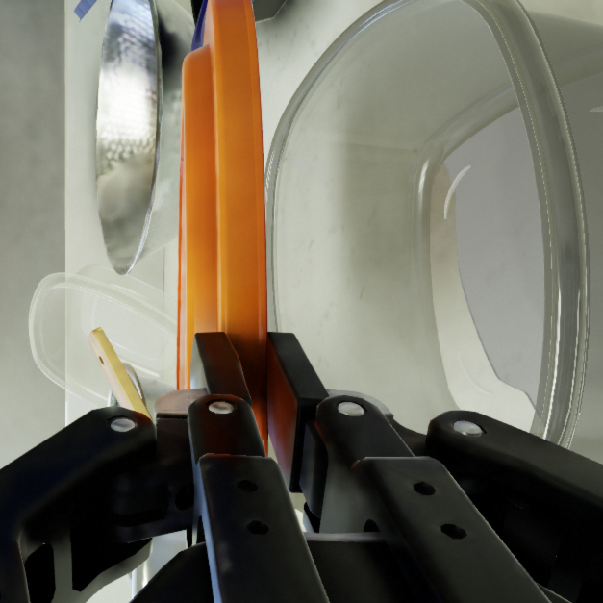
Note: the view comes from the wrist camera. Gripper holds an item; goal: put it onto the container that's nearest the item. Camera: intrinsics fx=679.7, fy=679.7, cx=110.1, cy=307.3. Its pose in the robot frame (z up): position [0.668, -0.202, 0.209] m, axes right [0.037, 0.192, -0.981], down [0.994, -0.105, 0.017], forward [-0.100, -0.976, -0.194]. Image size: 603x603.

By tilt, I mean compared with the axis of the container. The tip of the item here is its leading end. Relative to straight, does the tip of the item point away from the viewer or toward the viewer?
toward

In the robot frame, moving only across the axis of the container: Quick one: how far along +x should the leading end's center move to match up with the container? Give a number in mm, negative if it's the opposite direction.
2

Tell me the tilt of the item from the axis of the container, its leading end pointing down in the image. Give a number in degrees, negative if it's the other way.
1

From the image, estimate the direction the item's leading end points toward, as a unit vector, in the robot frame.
[0.05, 0.27, -0.96]

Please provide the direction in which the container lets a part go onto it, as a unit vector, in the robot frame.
[0.00, 0.00, -1.00]

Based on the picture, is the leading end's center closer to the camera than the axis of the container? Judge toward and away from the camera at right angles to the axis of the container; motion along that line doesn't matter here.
No

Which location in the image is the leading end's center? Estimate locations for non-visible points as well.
(233,266)

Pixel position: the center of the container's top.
(358,265)

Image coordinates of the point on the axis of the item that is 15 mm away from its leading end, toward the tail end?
(192,266)

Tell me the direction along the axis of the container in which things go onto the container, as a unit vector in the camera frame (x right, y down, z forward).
[0.98, -0.02, 0.19]

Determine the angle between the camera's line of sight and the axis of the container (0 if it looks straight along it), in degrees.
59

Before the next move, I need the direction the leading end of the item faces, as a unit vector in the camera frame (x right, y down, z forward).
[1.00, 0.01, -0.08]

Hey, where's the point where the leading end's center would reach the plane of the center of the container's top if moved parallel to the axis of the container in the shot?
(335,266)
